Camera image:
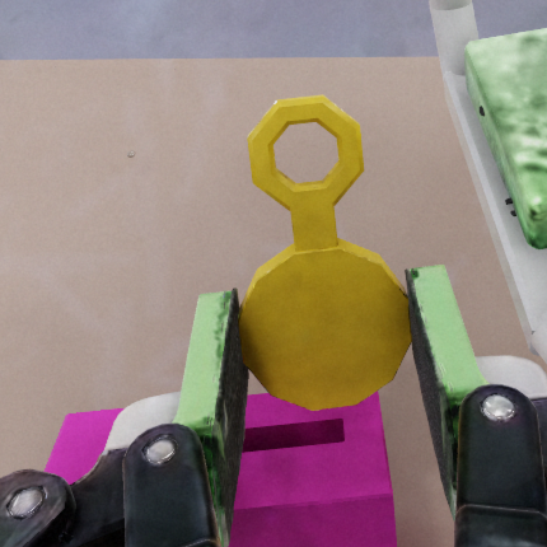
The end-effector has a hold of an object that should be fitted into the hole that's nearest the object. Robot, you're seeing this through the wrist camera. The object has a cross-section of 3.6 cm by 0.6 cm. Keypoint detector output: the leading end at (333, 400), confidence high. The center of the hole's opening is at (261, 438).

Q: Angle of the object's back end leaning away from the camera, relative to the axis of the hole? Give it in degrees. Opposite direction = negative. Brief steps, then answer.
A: If it were straight, the object would be seen about 47° from end-on
It's seen about 57° from end-on
Its back end leans 57 - 47 = 10° further from the camera, so its leading end points nearer to the camera
=> 10
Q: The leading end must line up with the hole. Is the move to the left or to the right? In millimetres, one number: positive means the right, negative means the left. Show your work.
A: Leading end at (333, 400), hole at (261, 438)
Gap along the axis ≈ 7.9 mm
Pushed straight in, it lands at (336, 428)
Its miss has a component of 76.0 px to the right
Scale that way ≈ 4.54 px/mm
Offset = 76.0 / 4.54 = 16.7 mm
=> -16.7
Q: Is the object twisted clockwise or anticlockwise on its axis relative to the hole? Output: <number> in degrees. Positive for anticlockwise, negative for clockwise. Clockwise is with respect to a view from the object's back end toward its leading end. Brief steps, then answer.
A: Across its leading end, its midline runs from (299, 405) to (367, 396)
Matched to the hole, that would run from (299, 404) to (367, 396)
So it's rolled about 2° anticlockwise
=> 2
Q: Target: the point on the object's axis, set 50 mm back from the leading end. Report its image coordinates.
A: (309, 181)
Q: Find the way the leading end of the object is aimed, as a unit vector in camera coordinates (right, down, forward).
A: [0.10, 0.98, 0.17]
